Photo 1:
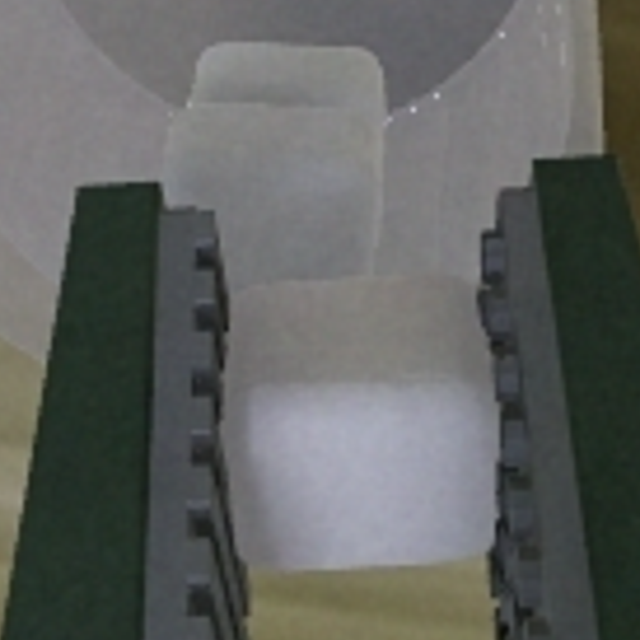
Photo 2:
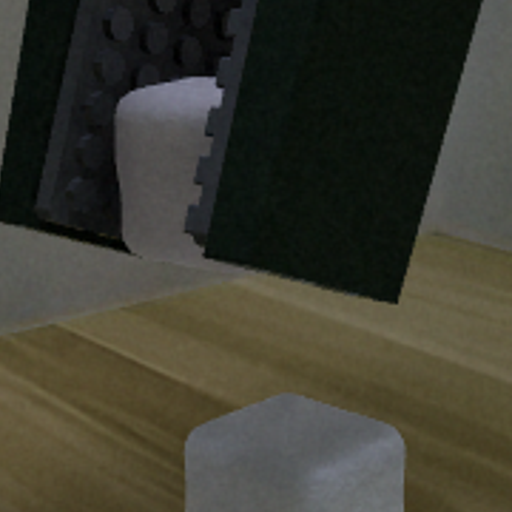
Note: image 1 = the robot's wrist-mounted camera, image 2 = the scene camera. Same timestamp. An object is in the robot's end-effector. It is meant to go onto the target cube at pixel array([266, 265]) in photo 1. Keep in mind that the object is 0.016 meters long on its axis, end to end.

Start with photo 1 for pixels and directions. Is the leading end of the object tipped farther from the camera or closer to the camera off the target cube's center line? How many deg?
farther, 1.1°
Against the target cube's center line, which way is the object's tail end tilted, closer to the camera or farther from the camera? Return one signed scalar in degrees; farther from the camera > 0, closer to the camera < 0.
-1.1
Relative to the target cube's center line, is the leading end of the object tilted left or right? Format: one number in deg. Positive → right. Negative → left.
-1.2
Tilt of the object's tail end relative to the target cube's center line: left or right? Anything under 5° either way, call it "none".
none
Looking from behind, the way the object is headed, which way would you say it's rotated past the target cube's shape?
Counterclockwise.
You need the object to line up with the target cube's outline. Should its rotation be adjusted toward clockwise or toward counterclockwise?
It should be adjusted toward clockwise.
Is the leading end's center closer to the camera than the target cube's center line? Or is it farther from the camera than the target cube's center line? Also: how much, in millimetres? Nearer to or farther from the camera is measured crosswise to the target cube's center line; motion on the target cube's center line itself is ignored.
closer, 2.7 mm
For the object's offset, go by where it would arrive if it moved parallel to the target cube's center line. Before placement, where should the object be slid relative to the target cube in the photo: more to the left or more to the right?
It should be slid more to the left.
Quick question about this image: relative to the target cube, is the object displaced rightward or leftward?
It's displaced rightward.
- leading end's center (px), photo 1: (355, 350)
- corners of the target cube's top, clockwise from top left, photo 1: (165, 167), (372, 176), (360, 355), (168, 347)
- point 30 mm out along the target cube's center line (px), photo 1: (242, 510)
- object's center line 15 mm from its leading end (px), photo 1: (362, 484)
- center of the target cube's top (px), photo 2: (293, 423)
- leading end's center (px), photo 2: (220, 256)
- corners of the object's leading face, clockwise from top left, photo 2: (116, 261), (197, 231), (327, 251), (247, 284)
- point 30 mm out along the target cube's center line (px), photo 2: (290, 112)
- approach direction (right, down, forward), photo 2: [0.07, 0.96, 0.28]
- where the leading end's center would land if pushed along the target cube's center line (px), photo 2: (224, 412)
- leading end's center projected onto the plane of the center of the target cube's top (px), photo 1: (355, 237)
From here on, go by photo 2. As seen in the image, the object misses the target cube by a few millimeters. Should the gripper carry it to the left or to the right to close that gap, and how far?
To the right, 6.5 mm
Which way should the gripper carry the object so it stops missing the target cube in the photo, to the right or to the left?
It should carry it to the right.
